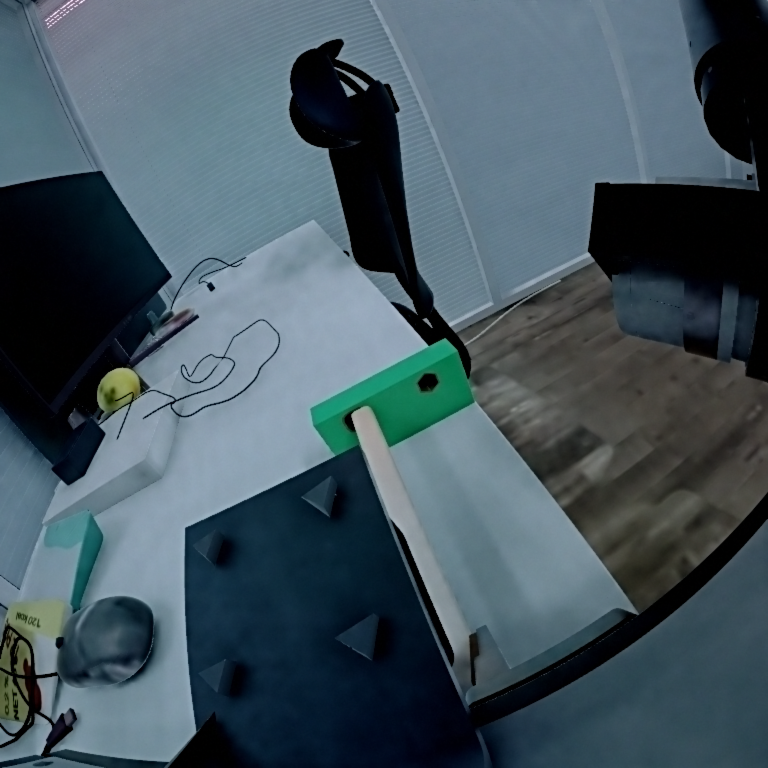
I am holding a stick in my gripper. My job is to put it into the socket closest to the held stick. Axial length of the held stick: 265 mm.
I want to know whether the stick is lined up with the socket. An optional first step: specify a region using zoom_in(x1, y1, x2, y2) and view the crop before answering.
zoom_in(310, 360, 410, 460)
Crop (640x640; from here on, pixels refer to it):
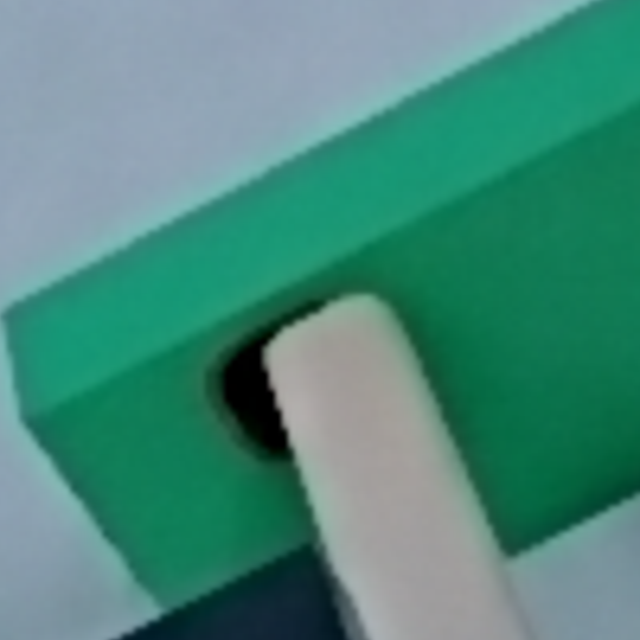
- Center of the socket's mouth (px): (305, 382)
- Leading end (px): (338, 356)
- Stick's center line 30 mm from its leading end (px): (415, 556)
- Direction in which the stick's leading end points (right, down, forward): [-0.26, -0.50, 0.83]
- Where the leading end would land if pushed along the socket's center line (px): (334, 346)
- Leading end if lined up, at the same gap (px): (309, 392)
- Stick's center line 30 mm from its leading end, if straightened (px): (415, 552)
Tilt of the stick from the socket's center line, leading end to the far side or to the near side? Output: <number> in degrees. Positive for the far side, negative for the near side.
-1
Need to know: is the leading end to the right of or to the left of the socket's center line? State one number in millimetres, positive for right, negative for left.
3.8
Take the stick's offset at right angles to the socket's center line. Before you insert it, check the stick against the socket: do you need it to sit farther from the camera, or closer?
Farther
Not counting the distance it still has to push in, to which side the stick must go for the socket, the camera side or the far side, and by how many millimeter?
To the far side, 2.8 mm.
